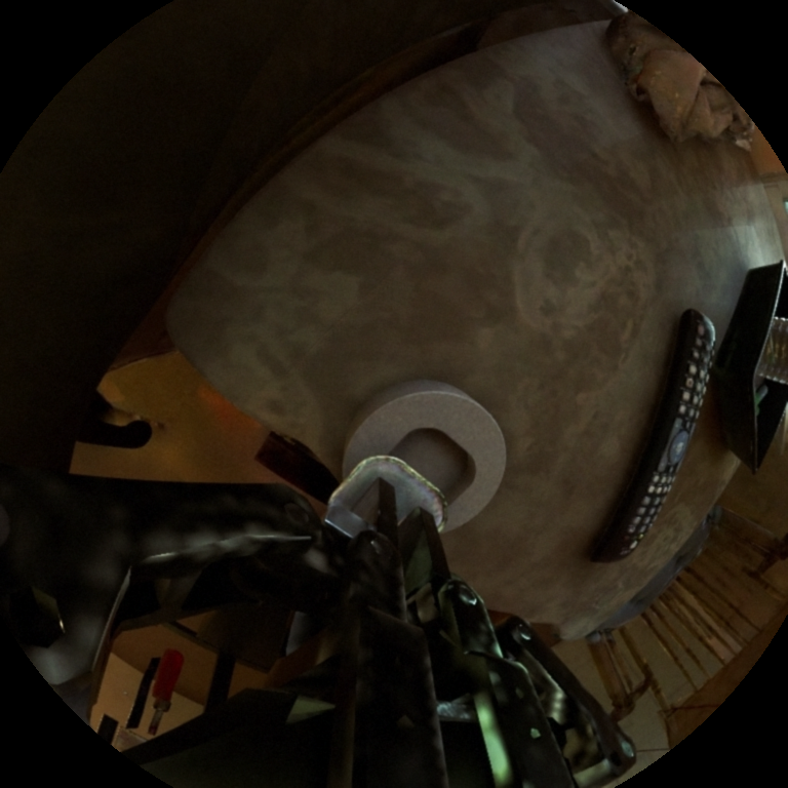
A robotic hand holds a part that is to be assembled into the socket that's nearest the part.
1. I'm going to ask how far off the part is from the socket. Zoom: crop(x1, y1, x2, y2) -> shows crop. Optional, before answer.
crop(220, 360, 540, 680)
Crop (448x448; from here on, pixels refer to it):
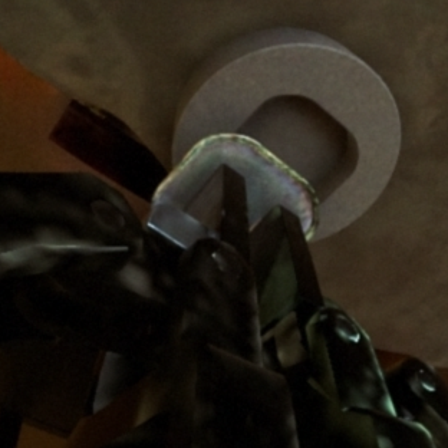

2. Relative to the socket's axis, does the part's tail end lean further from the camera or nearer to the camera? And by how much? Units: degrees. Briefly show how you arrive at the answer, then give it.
Leading end at (236, 211)
10 mm back along its center line: (240, 227)
If it were straight, that would be at (239, 235)
The difference has a component of 6.7 px nearer to the camera
At about 3.16 px/mm, that's 6.7 / 3.16 = 2.1 mm
Its tail end leans asin(2.1 / 10) = 12° that way, so its leading end points further from the camera
=> 12 degrees nearer

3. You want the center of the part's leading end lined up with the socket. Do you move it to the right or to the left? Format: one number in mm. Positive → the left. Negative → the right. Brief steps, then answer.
Leading end at (236, 211), socket at (292, 159)
Gap along the axis ≈ 28.5 mm
Pushed straight in, it lands at (228, 158)
Its miss has a component of 61.5 px to the left
Scale that way ≈ 3.12 px/mm
Offset = 61.5 / 3.12 = 19.7 mm
=> -19.7

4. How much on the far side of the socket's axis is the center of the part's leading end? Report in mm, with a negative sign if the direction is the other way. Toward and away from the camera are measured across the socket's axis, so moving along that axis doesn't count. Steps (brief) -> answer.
Leading end at (236, 211), socket at (292, 159)
Gap along the axis ≈ 28.5 mm
Pushed straight in, it lands at (228, 158)
Its miss has a component of 17.9 px nearer to the camera
Scale that way ≈ 2.65 px/mm
Offset = 17.9 / 2.65 = 6.8 mm
=> -6.8

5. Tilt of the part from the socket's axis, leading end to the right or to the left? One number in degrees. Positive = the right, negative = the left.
-4

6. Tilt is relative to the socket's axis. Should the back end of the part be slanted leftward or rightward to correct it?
It should be slanted leftward.

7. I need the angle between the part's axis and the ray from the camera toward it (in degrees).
24

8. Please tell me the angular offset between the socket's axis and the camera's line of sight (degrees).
32

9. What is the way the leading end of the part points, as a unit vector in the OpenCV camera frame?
[-0.12, -0.03, 0.99]

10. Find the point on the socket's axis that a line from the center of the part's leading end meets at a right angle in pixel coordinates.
(313, 210)
